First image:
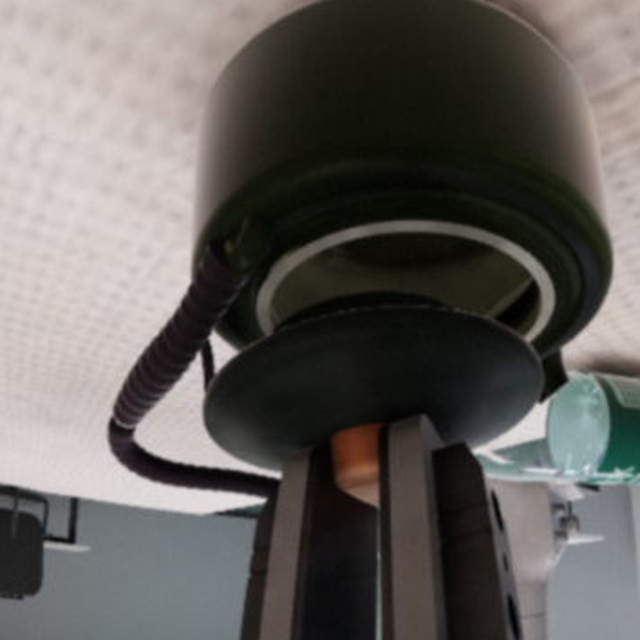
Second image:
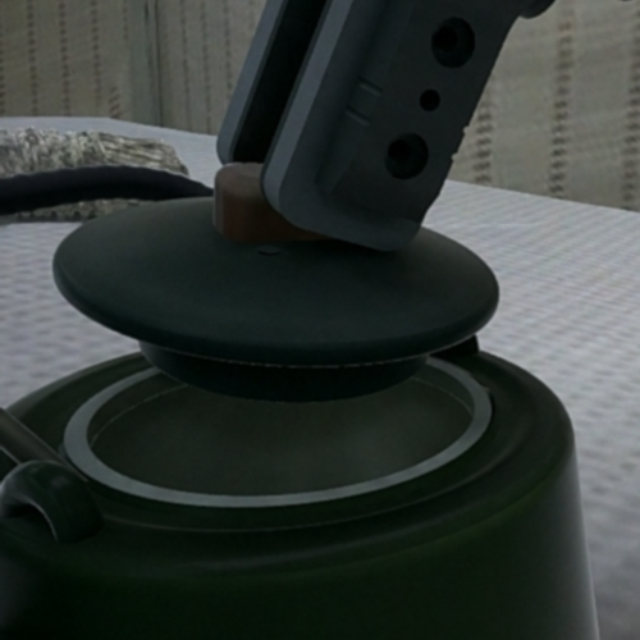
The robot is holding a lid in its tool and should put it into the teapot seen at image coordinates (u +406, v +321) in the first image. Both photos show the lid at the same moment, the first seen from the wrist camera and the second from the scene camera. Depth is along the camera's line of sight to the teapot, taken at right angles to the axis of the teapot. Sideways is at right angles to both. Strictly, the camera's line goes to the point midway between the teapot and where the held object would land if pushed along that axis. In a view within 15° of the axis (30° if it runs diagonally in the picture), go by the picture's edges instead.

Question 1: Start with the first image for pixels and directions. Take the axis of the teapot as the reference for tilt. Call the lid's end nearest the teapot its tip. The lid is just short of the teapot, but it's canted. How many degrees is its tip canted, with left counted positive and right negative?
+6°
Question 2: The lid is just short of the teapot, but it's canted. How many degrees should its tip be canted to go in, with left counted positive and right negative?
-6°
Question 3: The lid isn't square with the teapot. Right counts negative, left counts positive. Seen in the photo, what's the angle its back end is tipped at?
-6°
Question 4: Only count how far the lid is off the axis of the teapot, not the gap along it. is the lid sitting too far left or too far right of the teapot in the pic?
too far left
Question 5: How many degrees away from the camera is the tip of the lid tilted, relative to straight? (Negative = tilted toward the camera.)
5°
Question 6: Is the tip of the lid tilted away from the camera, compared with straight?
Yes
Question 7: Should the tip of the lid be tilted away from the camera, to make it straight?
No
